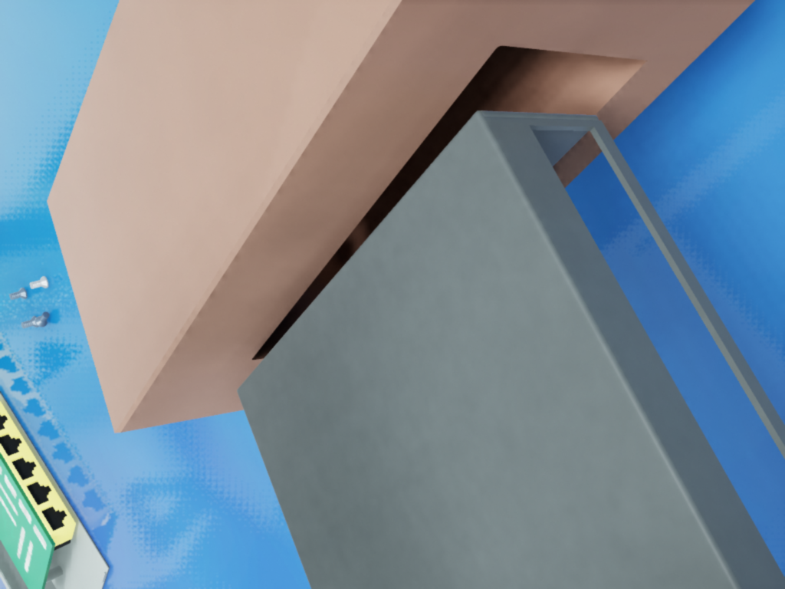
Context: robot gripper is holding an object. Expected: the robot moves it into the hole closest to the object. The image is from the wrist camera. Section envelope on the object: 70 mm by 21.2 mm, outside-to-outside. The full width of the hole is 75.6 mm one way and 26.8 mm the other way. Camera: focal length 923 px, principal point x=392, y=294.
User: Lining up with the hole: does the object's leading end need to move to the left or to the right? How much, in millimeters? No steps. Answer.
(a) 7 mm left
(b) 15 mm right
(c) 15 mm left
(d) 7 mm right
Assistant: d
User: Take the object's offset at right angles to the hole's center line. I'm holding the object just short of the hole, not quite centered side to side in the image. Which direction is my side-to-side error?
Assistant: Leftward.
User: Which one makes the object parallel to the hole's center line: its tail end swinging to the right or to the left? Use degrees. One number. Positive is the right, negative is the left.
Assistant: -0.8
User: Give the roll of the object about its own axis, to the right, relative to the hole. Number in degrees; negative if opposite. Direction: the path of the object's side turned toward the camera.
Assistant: 1.4
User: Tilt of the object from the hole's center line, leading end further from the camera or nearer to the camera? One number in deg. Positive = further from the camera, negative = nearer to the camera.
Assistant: -1.3
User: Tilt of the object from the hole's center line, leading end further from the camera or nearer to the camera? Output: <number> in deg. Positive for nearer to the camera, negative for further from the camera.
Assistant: 1.3
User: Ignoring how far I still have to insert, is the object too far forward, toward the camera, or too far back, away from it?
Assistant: It's too far forward.
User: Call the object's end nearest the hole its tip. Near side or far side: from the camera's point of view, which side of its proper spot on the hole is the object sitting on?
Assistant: Near side
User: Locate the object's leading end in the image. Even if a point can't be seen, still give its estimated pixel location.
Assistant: x=392, y=269
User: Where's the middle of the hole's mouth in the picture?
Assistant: x=422, y=230
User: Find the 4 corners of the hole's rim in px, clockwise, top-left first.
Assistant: x=498, y=45, x=647, y=60, x=377, y=341, x=251, y=360
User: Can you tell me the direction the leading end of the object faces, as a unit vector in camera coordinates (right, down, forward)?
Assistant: [-0.39, -0.85, 0.35]
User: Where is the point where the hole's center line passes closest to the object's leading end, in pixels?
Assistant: x=437, y=261
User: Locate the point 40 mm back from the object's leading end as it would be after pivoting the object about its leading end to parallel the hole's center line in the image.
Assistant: x=509, y=531
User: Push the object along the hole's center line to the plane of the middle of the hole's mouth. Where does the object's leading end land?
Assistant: x=377, y=237
